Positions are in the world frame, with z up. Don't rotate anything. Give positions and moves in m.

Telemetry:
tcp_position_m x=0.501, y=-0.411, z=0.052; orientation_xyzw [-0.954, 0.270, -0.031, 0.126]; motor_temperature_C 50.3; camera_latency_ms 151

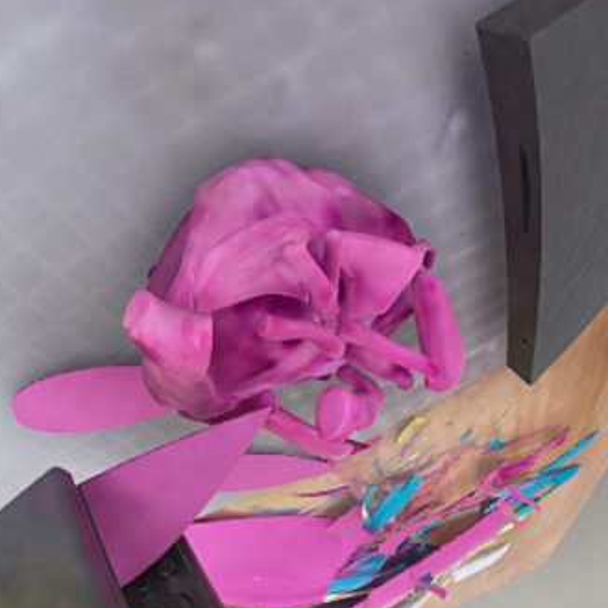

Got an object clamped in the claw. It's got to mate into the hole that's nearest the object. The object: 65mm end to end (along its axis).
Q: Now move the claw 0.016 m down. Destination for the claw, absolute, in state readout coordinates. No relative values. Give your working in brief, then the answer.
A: Now at x=0.501, y=-0.411, z=0.052
Move by x=0.000, y=0.000, z=-0.016
x: 0.501 + 0.000 = 0.501
y: -0.411 + 0.000 = -0.411
z: 0.052 - 0.016 = 0.036
=> x=0.501, y=-0.411, z=0.036
